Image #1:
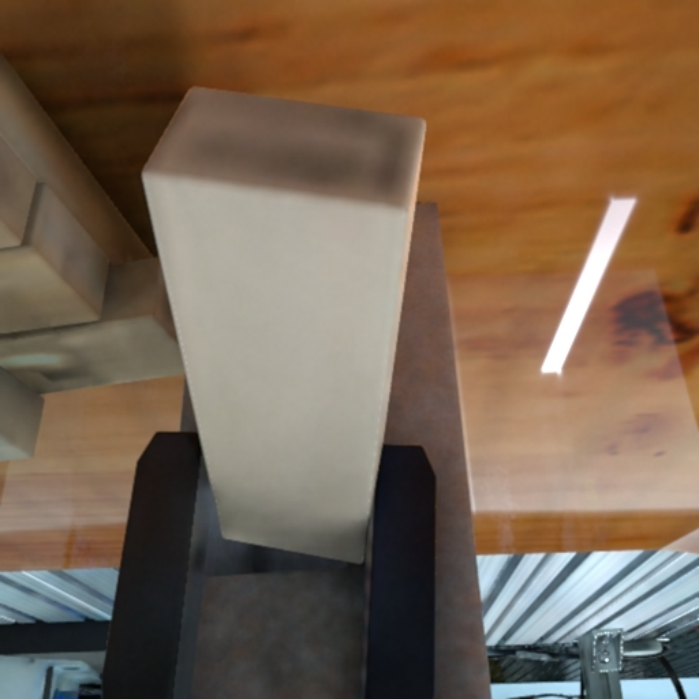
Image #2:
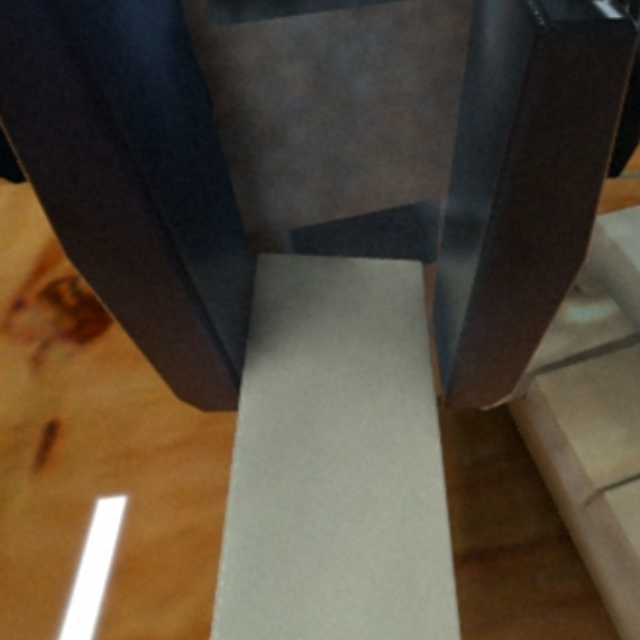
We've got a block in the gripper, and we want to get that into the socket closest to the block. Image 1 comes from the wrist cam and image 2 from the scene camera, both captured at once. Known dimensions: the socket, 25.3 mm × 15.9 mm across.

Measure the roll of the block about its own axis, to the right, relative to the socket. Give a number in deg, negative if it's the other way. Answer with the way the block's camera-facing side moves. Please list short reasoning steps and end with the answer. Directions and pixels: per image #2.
Across its leading end, its midline runs from (260, 275) to (412, 282)
Matched to the socket, that would run from (262, 282) to (413, 275)
So it's rolled about 11° to the right
Final answer: 11
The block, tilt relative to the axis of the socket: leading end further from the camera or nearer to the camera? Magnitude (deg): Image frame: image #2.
9° nearer
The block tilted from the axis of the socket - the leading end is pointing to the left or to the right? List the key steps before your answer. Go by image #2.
Leading end at (338, 279)
30 mm back along its center line: (336, 493)
If it were straight, that would be at (387, 475)
The difference has a component of 58.3 px to the left
At about 8.49 px/mm, that's 58.3 / 8.49 = 6.9 mm
Its tail end leans asin(6.9 / 30) = 13° that way, so its leading end points to the right
Final answer: Right
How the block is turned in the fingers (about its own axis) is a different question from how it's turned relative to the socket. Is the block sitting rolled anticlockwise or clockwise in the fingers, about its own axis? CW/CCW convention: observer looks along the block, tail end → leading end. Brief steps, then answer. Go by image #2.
Across its leading end, its midline runs from (260, 275) to (412, 282)
Square in the fingers, that would run from (262, 282) to (413, 275)
So it's rolled about 10° clockwise
Final answer: Clockwise
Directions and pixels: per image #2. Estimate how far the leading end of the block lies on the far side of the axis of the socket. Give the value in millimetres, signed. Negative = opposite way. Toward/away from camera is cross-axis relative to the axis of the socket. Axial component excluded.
0.4
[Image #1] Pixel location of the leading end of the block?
(301, 512)
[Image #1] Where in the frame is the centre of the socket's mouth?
(275, 526)
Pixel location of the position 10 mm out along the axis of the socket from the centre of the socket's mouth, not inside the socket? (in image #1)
(260, 510)
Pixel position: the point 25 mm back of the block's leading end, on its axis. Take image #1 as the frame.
(298, 433)
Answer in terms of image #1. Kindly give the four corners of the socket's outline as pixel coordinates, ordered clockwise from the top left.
(210, 489), (345, 477), (347, 567), (204, 577)
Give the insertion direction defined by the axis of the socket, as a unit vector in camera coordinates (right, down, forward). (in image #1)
[0.18, 0.48, 0.86]
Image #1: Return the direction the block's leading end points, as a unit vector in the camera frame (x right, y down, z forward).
[-0.04, 0.63, 0.78]
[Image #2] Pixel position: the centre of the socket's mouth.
(366, 248)
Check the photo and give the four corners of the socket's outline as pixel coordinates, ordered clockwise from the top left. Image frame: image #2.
(279, 231), (440, 197), (436, 262), (299, 294)
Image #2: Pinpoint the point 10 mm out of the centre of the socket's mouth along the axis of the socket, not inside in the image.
(381, 295)
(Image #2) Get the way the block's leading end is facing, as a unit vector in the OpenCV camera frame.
[-0.06, -0.84, 0.53]
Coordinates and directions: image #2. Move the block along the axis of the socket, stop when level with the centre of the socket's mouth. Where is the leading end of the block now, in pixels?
(333, 259)
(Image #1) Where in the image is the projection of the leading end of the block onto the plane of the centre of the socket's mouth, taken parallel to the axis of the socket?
(306, 519)
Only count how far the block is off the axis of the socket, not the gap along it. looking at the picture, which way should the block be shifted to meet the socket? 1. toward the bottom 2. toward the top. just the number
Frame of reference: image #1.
1
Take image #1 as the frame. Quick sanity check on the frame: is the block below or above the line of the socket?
Above
